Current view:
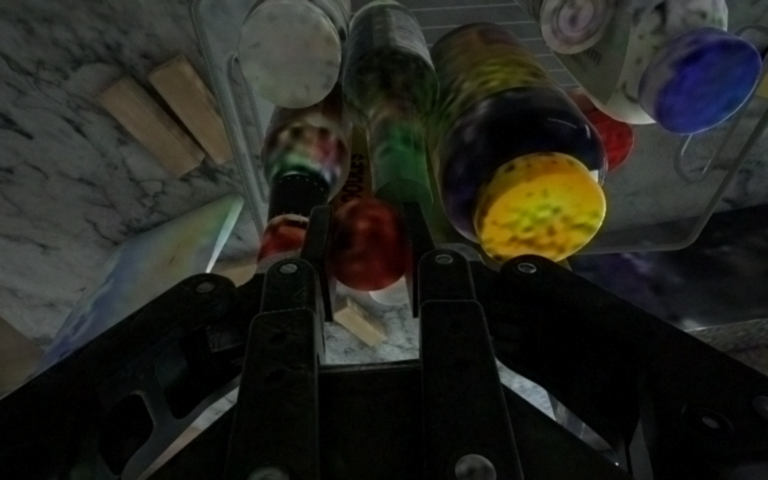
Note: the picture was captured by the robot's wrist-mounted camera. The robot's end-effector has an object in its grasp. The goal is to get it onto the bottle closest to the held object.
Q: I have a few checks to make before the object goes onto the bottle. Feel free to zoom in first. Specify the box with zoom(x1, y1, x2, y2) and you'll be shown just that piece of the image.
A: zoom(300, 150, 490, 340)
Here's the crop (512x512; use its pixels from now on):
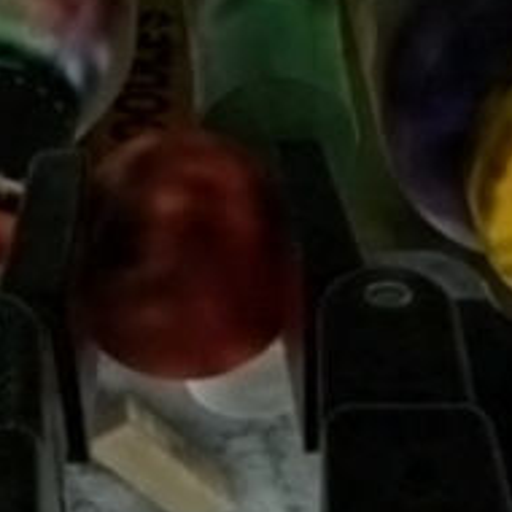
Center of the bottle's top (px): (277, 146)
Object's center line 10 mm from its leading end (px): (182, 260)
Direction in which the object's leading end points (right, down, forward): [-0.05, -0.60, 0.80]
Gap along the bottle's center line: 10 mm
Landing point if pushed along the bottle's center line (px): (179, 164)
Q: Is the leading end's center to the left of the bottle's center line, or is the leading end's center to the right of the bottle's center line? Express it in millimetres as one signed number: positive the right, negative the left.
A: -13
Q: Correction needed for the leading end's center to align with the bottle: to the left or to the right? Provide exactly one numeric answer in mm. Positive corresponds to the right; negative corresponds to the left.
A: 13
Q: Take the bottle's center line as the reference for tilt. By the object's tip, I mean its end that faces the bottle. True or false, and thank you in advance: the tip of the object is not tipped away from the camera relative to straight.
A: False
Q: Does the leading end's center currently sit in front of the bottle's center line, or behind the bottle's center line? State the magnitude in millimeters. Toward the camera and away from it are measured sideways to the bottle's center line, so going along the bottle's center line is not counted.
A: 2 mm behind
